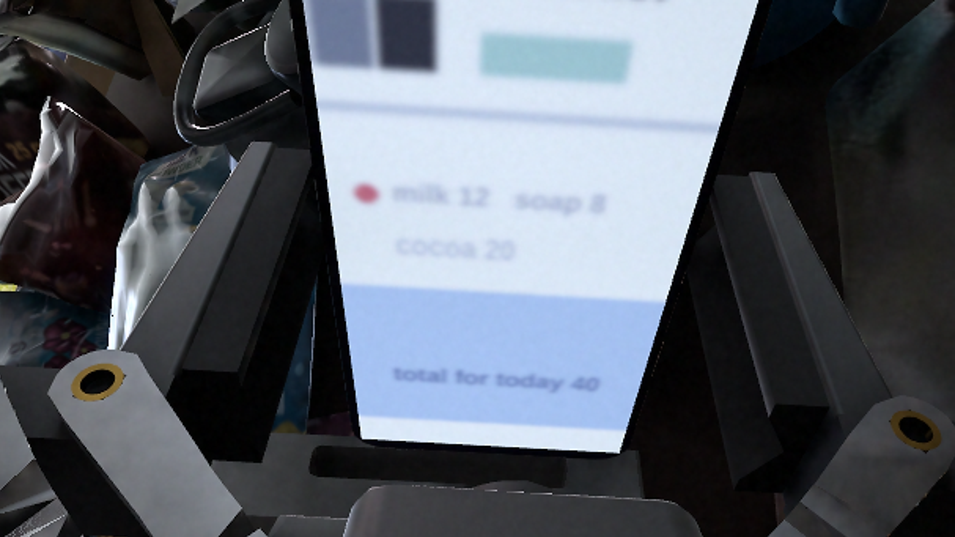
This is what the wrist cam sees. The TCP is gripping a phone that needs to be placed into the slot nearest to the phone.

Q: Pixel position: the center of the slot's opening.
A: (439, 466)
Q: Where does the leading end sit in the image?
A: (490, 443)
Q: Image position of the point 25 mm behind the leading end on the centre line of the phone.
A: (494, 387)
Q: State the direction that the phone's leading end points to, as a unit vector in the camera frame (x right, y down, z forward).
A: [-0.05, 0.69, 0.72]
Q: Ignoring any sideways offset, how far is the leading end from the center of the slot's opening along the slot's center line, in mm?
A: 18 mm
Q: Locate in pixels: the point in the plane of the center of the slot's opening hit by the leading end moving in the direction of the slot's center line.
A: (487, 478)
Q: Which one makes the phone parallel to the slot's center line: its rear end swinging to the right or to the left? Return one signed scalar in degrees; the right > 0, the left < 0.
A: 0
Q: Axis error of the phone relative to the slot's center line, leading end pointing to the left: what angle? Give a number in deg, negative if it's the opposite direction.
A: 0
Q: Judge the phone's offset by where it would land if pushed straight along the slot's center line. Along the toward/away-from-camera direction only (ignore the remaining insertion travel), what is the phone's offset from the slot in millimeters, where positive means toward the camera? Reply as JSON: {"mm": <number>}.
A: {"mm": 4}
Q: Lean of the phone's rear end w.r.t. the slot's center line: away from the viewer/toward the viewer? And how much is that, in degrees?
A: 2° toward
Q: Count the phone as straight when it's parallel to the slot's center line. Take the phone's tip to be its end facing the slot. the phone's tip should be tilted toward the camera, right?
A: yes
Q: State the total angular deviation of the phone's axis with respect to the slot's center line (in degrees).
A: 2
